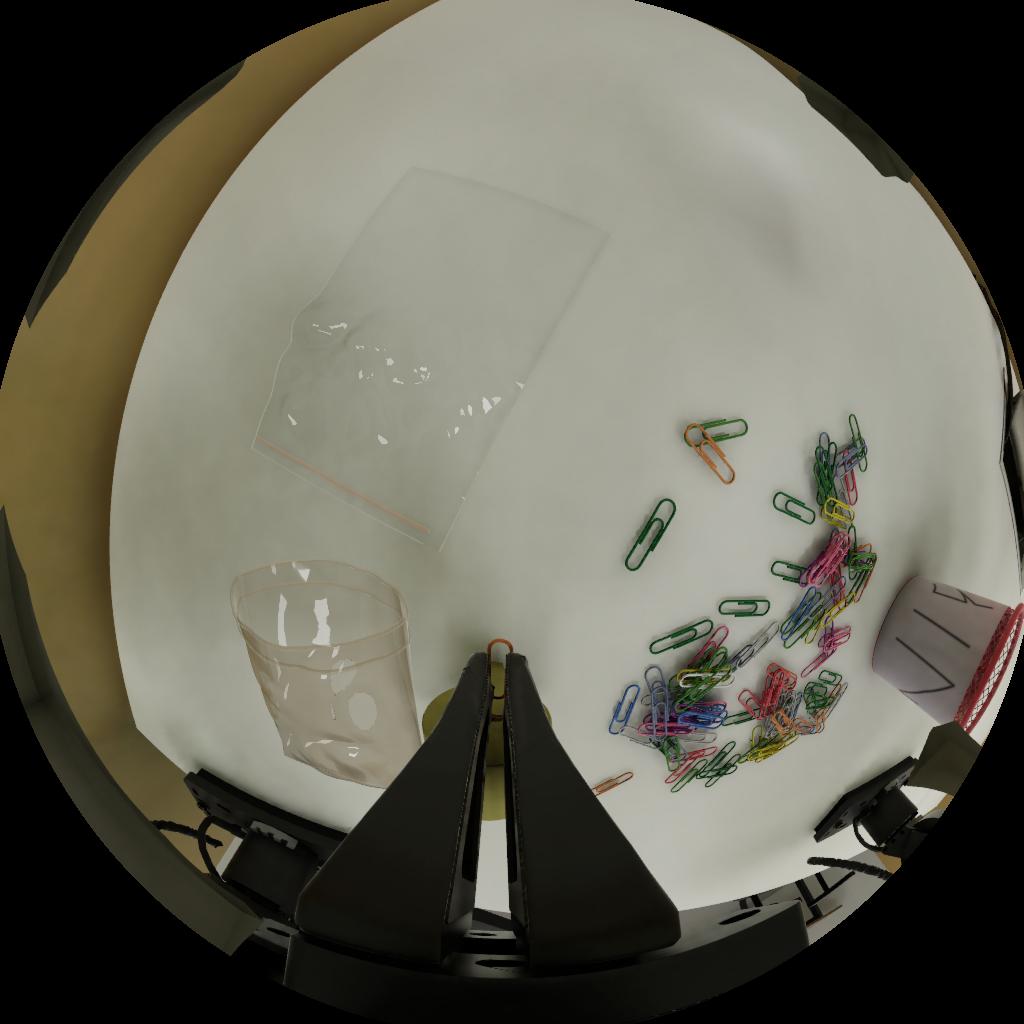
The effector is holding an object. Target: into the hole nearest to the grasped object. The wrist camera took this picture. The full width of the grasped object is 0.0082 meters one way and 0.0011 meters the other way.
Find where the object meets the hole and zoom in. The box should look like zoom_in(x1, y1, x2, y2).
zoom_in(420, 630, 560, 770)
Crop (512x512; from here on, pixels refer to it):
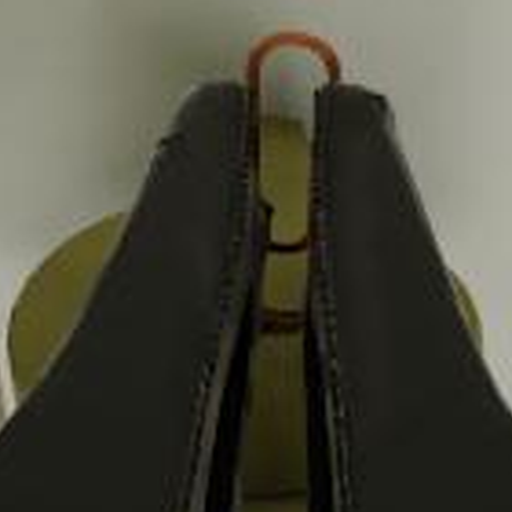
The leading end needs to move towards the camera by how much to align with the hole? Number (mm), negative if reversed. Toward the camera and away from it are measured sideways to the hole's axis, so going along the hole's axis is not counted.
-5.0
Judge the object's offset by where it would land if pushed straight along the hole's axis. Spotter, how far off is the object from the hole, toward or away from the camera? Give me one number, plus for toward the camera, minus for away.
+5.0 mm
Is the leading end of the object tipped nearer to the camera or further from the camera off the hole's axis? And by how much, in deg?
6° further
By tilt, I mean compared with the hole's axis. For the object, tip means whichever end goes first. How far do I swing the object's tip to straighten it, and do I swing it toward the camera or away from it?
6°, toward the camera
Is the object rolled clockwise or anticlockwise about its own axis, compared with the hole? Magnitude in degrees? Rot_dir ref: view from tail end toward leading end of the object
2° clockwise
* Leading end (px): (281, 318)
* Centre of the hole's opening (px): (245, 323)
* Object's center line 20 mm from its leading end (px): (284, 148)
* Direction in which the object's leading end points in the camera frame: [-0.04, 0.96, 0.28]
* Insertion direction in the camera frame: [-0.03, 0.99, 0.17]
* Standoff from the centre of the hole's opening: 5.3 mm
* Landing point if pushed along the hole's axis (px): (280, 361)
